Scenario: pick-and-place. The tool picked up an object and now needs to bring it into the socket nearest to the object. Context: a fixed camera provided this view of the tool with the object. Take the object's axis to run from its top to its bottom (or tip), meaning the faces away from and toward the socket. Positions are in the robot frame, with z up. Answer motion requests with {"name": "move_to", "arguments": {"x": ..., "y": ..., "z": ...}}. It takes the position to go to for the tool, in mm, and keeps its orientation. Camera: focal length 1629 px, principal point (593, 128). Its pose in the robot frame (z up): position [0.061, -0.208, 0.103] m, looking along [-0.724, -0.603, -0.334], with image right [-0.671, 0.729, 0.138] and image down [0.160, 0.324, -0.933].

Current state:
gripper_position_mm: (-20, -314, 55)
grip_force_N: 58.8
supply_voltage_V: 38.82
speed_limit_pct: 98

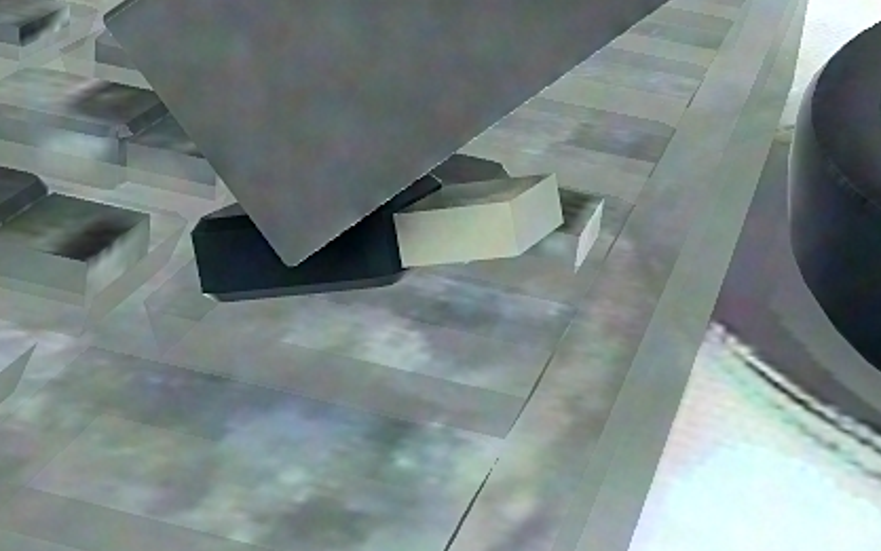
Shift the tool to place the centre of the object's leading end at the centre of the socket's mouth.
{"name": "move_to", "arguments": {"x": -22, "y": -318, "z": 50}}

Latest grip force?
58.8 N

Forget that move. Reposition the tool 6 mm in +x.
{"name": "move_to", "arguments": {"x": -14, "y": -314, "z": 55}}
